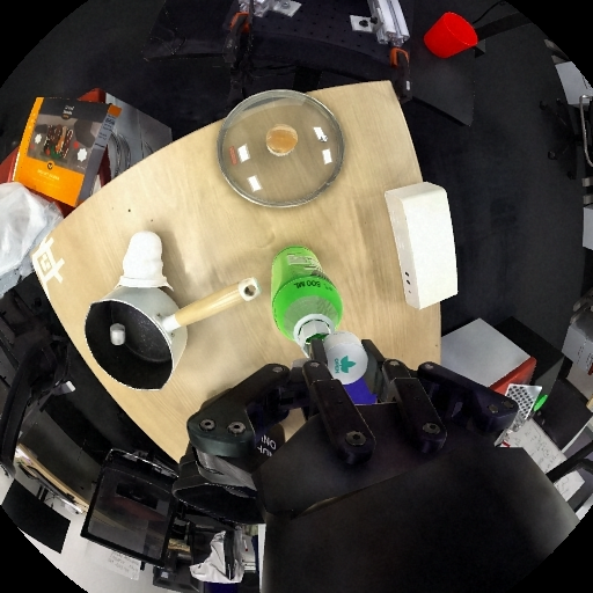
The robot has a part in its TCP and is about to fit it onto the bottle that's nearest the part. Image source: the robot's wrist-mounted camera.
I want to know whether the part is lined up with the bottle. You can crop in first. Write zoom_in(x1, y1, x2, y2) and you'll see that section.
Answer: zoom_in(270, 270, 400, 400)
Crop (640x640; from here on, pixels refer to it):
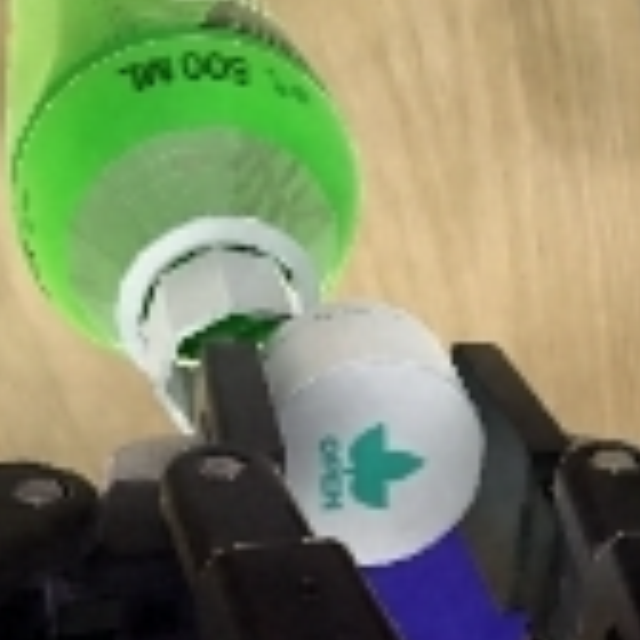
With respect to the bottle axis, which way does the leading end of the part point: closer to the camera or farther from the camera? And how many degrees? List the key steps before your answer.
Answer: Leading end at (347, 398)
20 mm back along its center line: (370, 466)
If it were straight, that would be at (383, 488)
The difference has a component of 23.1 px closer to the camera
At about 5.89 px/mm, that's 23.1 / 5.89 = 3.9 mm
Its back end leans asin(3.9 / 20) = 11° that way, so its leading end points farther from the camera
Answer: Farther, 11 degrees
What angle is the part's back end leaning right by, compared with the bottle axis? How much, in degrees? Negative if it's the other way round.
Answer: -2
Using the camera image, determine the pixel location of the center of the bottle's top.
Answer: (238, 376)
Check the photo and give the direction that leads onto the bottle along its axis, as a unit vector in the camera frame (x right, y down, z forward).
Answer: [-0.08, -0.38, 0.92]
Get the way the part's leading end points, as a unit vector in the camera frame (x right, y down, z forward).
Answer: [0.01, -0.22, 0.98]
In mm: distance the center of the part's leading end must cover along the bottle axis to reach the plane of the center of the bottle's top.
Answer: 9.2 mm
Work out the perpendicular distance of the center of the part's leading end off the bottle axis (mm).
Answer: 13.9 mm
